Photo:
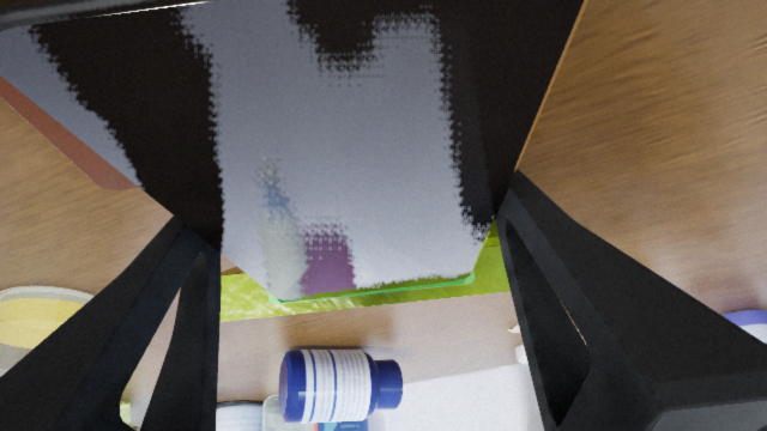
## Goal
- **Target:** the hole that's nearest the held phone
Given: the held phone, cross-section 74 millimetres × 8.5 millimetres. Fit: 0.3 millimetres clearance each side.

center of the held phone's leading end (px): [373, 280]
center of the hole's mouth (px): [369, 281]
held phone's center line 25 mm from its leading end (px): [368, 264]
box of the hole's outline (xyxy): [276, 261, 464, 301]
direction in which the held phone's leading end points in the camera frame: [0.06, 0.34, 0.94]
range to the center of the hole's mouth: 21.0 cm
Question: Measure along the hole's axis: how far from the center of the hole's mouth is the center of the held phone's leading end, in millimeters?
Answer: Unclear from nearly end-on: roughly 0 to 14 mm. A look from the side would settle it.
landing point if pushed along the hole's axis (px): [374, 279]
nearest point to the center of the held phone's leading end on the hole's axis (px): [369, 283]
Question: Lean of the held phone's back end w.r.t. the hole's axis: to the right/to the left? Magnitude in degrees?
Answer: left, 1°
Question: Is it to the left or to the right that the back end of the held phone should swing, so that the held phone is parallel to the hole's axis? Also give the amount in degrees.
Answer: right, 1°
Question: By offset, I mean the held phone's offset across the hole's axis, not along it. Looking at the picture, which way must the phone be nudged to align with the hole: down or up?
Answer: Down
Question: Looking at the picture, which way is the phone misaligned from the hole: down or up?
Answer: Up
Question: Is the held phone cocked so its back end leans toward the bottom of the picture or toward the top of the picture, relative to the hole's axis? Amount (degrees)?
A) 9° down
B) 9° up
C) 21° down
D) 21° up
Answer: D
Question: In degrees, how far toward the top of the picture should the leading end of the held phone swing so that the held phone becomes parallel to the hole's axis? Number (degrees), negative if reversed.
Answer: 21
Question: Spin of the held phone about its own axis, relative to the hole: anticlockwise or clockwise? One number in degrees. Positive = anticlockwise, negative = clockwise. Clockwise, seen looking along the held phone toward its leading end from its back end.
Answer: 1
